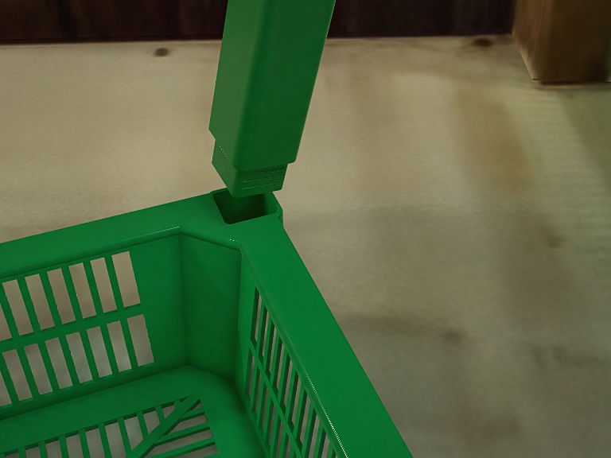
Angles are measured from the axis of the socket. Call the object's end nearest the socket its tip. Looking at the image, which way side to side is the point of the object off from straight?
Left
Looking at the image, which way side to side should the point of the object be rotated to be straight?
Right
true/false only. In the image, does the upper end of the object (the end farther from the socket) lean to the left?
false
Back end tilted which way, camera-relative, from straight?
Toward the camera.
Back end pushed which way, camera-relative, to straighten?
Away from the camera.
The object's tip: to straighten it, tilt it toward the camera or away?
Toward, by 3.9°.
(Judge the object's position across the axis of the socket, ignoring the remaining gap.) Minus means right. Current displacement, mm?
-1.5 mm
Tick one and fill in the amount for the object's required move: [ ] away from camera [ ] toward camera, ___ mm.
Away from camera, 5.2 mm
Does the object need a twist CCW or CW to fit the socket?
It needs a 7.4° twist CW.
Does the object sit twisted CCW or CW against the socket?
It sits twisted 7.4° CCW.
